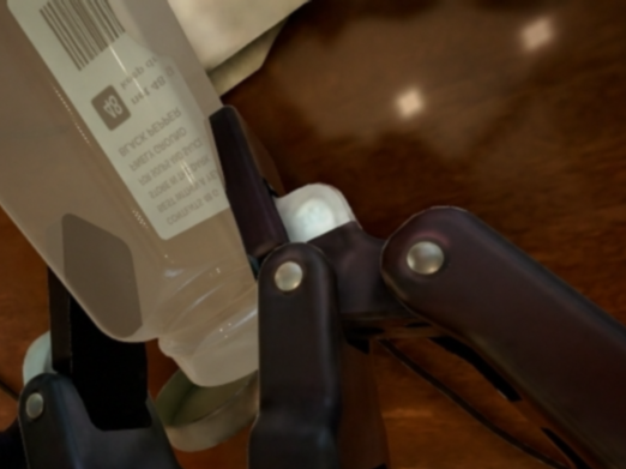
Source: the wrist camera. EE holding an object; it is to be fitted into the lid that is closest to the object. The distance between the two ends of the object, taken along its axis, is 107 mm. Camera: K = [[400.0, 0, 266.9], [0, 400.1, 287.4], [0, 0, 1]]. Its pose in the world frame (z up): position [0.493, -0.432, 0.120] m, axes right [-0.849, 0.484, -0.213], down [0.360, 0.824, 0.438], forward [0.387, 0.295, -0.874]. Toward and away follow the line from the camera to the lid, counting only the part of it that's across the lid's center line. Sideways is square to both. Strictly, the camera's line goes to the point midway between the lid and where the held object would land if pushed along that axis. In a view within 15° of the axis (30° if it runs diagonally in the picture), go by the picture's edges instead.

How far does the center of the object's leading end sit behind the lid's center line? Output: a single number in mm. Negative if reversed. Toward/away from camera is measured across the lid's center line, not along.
-21.8

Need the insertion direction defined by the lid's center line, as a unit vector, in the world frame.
[-0.01, 1.00, -0.01]

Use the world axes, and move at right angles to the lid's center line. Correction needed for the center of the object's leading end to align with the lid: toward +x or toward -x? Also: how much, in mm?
24.5 mm +x

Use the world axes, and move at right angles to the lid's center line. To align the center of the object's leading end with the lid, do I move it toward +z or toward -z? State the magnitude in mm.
9.5 mm -z

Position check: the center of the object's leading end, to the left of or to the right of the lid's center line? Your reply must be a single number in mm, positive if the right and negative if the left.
14.6

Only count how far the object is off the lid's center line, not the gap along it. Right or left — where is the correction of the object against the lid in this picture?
Left

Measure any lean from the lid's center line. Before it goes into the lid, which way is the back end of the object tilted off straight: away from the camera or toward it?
The back end is tilted 3° toward the camera.

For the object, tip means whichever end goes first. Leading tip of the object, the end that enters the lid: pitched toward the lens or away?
Away

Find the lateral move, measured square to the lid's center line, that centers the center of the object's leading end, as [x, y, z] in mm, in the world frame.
[24.5, 0.1, -9.5]

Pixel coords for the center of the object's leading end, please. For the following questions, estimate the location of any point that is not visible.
(245, 338)

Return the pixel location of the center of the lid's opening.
(210, 374)

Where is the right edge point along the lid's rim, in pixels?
(263, 337)

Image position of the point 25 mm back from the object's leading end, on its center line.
(196, 261)

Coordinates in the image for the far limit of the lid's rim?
(200, 354)

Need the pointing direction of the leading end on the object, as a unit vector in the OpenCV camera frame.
[0.47, 0.81, 0.35]

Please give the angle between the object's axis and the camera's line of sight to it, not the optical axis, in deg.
65

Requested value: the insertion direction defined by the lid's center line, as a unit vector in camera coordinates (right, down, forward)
[0.49, 0.82, 0.30]

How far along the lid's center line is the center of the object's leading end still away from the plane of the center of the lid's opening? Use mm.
12.2 mm

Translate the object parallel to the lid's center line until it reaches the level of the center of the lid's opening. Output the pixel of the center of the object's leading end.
(267, 371)

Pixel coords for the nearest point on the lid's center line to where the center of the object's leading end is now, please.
(189, 345)
